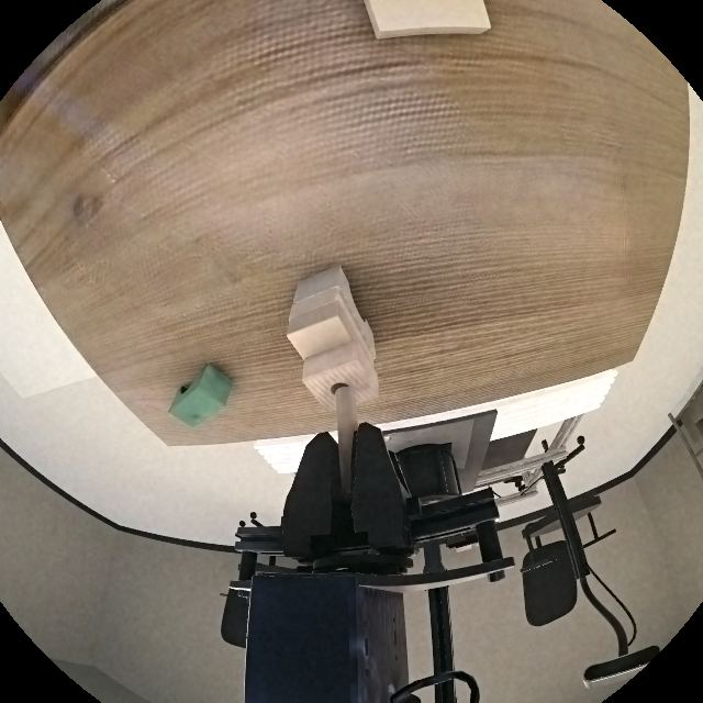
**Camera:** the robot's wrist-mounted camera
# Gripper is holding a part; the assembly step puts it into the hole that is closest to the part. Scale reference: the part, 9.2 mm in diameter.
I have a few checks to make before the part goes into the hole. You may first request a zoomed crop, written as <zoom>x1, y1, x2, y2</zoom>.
<zoom>280, 330, 400, 450</zoom>
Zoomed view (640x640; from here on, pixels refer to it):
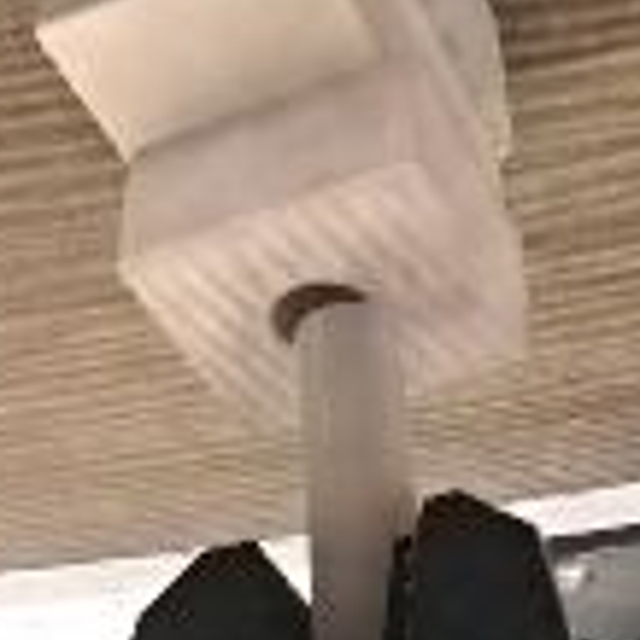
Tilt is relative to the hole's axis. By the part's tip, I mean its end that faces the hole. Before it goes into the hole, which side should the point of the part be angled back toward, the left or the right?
It should be angled back toward the right.
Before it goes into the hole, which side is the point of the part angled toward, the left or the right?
It's angled toward the left.
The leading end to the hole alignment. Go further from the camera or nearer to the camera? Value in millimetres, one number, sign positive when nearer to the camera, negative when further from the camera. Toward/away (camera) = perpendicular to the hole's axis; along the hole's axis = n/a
-5.6
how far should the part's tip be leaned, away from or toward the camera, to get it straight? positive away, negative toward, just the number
+6.6°
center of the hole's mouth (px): x=322, y=320
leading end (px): x=347, y=329
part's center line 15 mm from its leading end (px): x=359, y=475
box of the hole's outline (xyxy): [271, 285, 373, 353]
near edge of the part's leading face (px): x=347, y=299
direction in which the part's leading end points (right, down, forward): [-0.08, -0.74, 0.67]
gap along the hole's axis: 6.2 mm
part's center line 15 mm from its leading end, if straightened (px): x=349, y=465
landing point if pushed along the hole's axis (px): x=346, y=279
